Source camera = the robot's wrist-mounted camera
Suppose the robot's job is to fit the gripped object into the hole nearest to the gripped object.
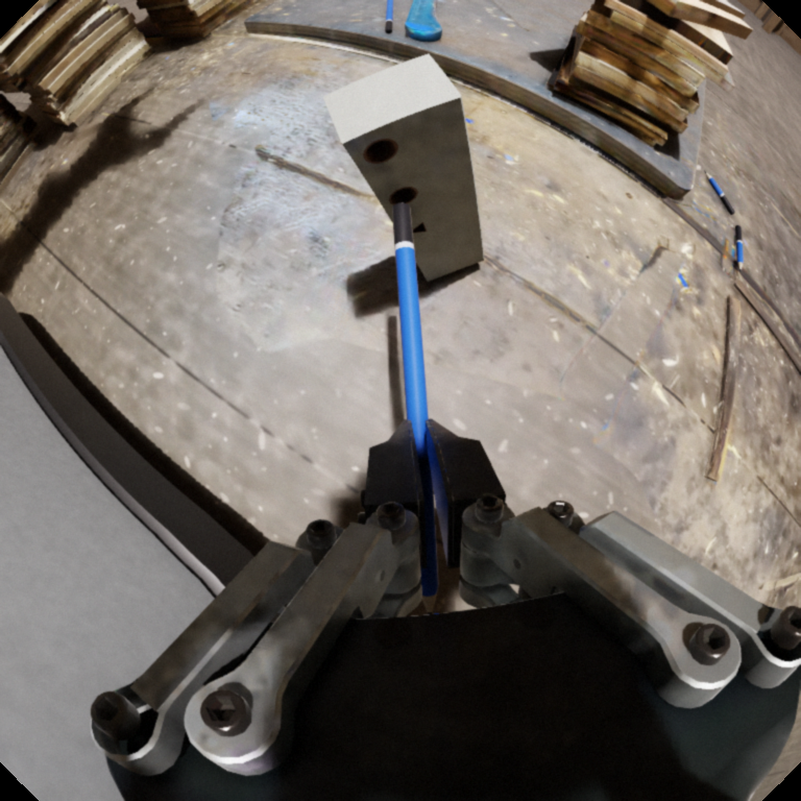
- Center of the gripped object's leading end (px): [400, 205]
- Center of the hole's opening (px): [403, 196]
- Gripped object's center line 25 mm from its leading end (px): [405, 257]
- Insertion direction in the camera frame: [-0.32, -0.94, 0.09]
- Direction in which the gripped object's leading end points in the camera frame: [-0.07, -0.99, 0.09]
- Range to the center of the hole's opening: 16.5 cm
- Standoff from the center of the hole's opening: 5.6 mm
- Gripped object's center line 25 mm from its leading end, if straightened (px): [421, 254]
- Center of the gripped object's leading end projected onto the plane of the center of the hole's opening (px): [396, 195]
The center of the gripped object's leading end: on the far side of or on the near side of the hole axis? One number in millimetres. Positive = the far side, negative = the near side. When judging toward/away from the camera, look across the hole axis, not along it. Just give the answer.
-2.7
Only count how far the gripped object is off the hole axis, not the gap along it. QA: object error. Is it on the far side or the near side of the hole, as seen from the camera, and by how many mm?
Near side, 2.7 mm
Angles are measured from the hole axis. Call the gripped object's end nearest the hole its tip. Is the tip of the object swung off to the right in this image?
Yes.
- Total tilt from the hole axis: 15°
